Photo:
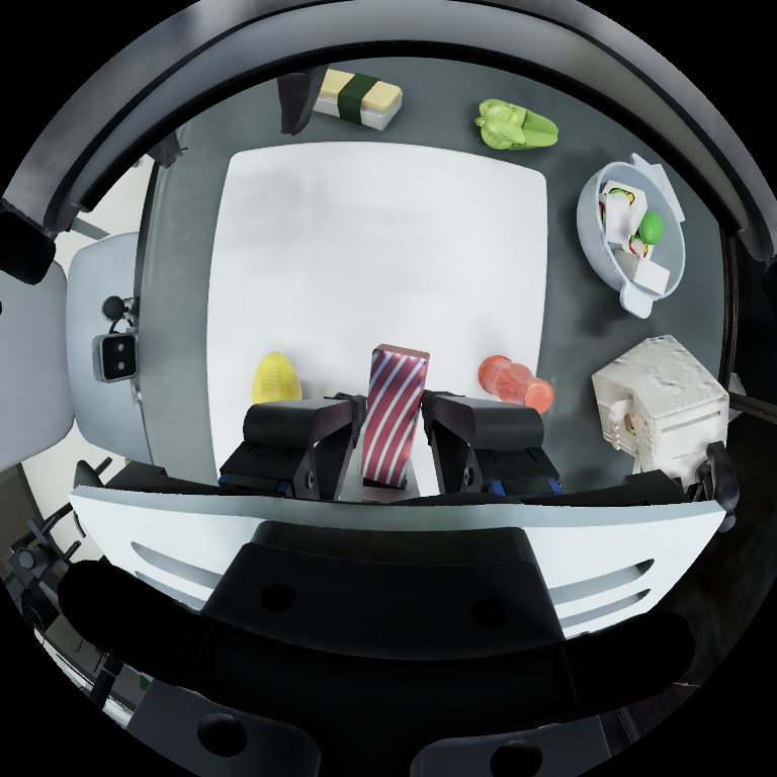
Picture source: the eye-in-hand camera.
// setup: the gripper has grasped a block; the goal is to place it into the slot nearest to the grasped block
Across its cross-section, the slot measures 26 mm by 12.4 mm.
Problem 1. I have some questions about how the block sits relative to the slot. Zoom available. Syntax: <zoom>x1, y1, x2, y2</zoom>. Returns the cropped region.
<zoom>250, 320, 490, 560</zoom>
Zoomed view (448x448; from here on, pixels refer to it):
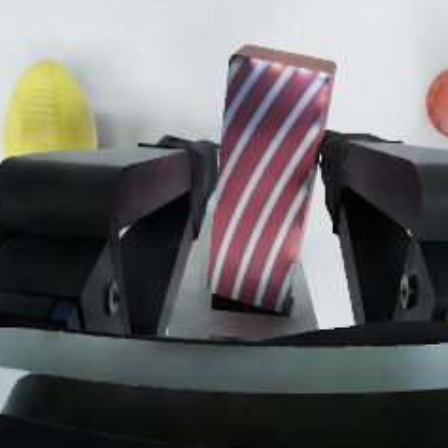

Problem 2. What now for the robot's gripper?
Tilt the block's rear end 12° away from the camera, pivoting on its leading end. Twist it 17° counterclockwise, as seen from its rear end. Shift the block 1.7 mm right and 2.6 mm towards the camera. Then slide it straight in.

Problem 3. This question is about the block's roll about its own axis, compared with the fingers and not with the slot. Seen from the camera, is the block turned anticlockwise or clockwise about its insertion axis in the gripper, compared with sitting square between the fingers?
Clockwise

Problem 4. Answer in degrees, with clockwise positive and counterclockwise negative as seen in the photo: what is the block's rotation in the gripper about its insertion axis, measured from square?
+14°

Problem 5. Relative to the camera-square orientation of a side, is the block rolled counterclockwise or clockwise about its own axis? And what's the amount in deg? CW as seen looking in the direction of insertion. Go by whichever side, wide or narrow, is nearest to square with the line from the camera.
11° clockwise
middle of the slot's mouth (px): (254, 303)
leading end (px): (250, 292)
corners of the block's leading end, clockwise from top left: (218, 270), (293, 291), (284, 314), (205, 292)
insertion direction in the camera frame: [-0.13, 0.97, 0.22]
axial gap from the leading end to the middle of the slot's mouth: 2.3 mm
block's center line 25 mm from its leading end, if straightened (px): (260, 219)
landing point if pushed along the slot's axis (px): (249, 298)
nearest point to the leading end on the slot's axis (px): (255, 297)
